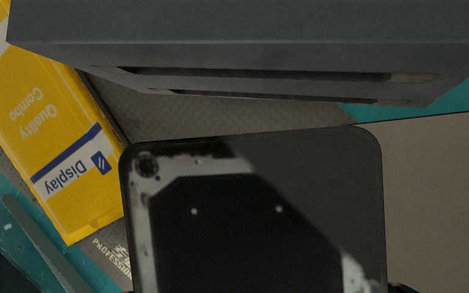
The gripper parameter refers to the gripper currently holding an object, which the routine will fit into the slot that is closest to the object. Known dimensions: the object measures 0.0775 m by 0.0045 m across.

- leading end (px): (238, 133)
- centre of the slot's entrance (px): (239, 73)
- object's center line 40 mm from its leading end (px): (250, 263)
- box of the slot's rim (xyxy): [115, 66, 394, 82]
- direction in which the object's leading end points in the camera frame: [-0.09, -0.99, -0.10]
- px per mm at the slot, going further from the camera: 0.8
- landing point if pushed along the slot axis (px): (245, 74)
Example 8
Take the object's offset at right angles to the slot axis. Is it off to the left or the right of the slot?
right
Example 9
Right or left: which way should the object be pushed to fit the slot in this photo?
It should be pushed to the left.
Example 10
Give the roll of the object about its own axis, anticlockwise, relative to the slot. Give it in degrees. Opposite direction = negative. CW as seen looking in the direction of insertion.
-9
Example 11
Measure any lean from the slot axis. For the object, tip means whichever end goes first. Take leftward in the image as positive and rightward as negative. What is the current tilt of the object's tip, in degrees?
11°
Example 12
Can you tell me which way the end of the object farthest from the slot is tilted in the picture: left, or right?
Right
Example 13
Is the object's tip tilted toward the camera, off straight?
Yes.
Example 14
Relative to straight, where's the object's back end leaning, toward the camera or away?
It's leaning away from the camera.
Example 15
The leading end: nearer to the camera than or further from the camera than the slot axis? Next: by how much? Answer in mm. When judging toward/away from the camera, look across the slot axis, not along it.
nearer, 0.1 mm
